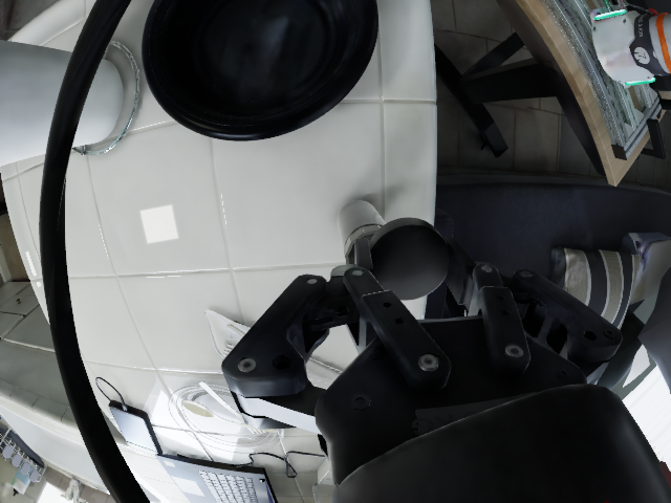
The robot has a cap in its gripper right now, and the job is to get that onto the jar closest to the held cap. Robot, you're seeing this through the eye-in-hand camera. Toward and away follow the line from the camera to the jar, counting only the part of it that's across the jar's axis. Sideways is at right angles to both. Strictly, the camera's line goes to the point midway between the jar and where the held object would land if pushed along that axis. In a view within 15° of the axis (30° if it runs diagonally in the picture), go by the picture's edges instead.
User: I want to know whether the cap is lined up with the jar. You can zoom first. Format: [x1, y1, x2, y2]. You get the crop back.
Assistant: [300, 150, 480, 330]
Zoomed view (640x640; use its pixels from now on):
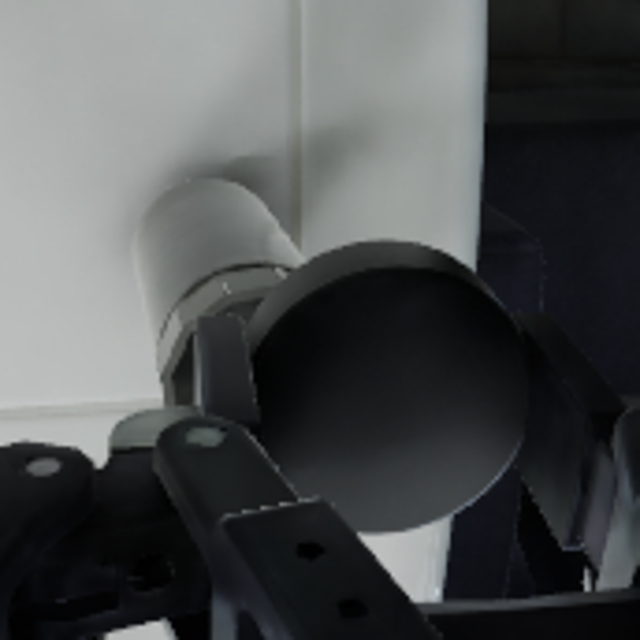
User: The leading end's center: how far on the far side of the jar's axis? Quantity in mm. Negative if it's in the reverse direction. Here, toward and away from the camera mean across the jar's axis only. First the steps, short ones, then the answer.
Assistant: Leading end at (376, 373), jar at (266, 385)
Gap along the axis ≈ 28.5 mm
Pushed straight on, it lands at (333, 311)
Its miss has a component of 31.2 px towards the camera
Scale that way ≈ 4.87 px/mm
Offset = 31.2 / 4.87 = 6.4 mm
Final answer: -6.4
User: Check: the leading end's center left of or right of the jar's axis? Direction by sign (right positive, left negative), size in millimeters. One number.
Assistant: 17.6
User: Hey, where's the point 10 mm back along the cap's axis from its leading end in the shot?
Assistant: (387, 403)
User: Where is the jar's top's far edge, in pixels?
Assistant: (311, 464)
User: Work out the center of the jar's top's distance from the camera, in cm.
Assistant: 19.6 cm
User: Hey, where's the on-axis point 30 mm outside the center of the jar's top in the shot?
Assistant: (299, 461)
